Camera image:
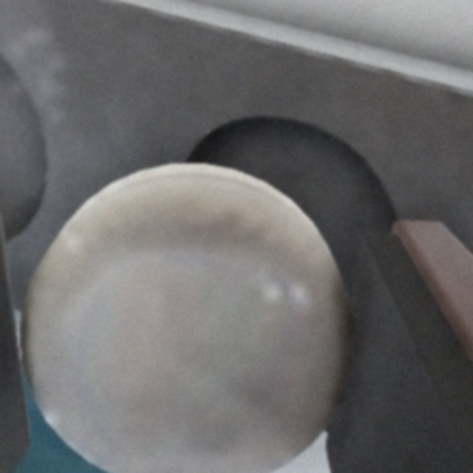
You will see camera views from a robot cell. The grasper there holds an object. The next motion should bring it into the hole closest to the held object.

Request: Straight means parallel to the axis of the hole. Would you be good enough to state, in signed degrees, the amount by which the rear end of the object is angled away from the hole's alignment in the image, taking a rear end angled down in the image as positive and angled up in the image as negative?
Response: -4.8°
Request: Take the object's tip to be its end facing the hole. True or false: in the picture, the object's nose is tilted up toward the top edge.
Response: False
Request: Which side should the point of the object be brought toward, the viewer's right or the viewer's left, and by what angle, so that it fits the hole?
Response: The viewer's right, 20.0°
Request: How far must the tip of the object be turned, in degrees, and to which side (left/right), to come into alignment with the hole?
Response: 20.0 degrees, right
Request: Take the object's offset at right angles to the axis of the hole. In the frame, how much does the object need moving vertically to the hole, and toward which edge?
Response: 3.1 mm, toward the bottom edge
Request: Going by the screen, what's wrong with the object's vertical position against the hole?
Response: It's high
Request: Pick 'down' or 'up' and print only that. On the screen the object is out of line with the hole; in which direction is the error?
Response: up
